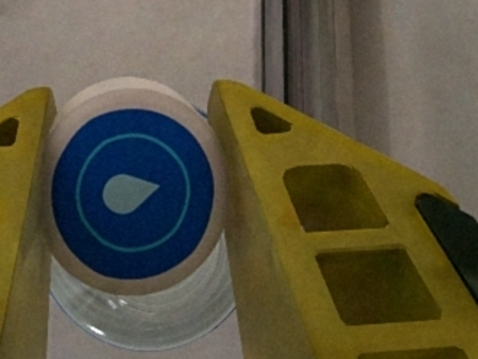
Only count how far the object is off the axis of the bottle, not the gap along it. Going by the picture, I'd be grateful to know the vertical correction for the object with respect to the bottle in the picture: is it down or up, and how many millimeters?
Down, 13 mm
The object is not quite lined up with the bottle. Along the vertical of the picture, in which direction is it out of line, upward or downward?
Upward
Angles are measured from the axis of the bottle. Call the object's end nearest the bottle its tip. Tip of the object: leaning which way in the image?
Left
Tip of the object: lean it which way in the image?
Right
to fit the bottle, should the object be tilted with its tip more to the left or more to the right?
right
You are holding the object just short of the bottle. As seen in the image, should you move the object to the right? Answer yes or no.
Yes
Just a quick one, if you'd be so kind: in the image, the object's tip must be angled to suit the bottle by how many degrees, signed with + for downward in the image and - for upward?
+12°
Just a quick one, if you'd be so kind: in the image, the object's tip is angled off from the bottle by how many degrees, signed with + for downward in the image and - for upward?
-12°
